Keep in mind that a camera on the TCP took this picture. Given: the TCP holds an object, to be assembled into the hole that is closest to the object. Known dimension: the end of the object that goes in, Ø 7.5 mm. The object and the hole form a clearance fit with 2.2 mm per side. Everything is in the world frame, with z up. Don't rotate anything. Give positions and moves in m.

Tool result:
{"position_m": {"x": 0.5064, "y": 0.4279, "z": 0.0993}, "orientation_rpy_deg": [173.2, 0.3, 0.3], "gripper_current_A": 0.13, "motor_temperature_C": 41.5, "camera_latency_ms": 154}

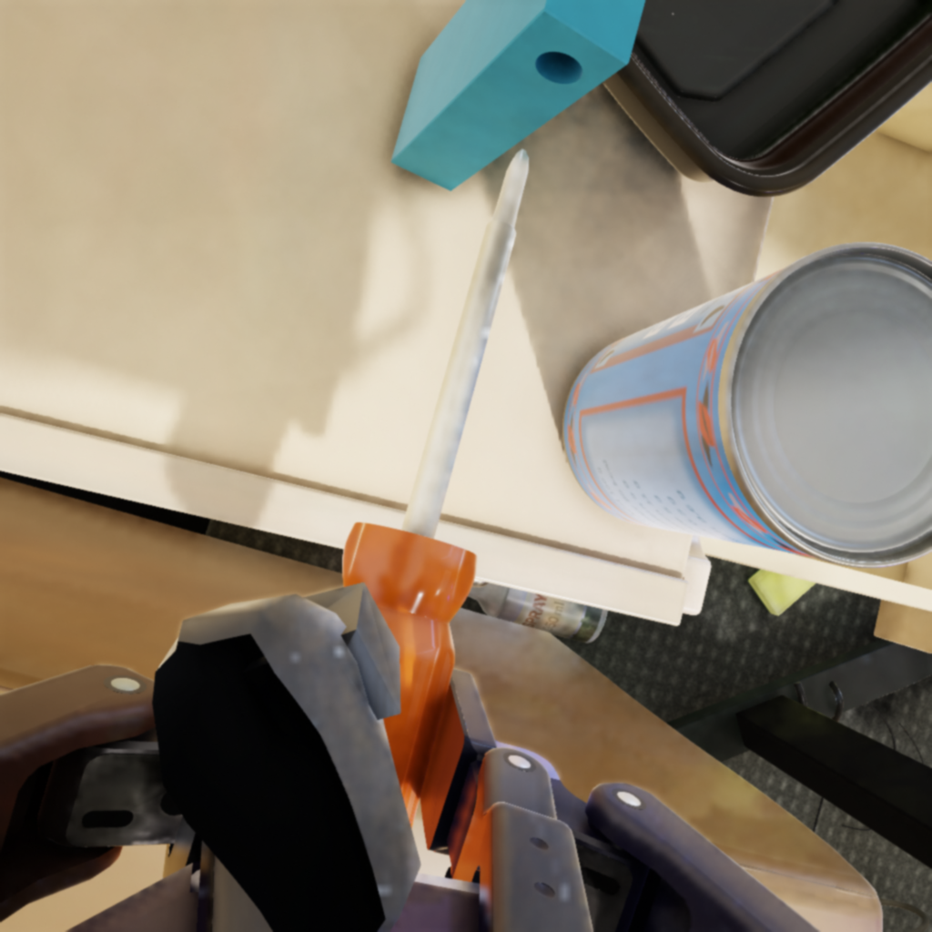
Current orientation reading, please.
[173.2, 0.3, 0.3]
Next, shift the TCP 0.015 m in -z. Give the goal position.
{"x": 0.5064, "y": 0.4279, "z": 0.0843}
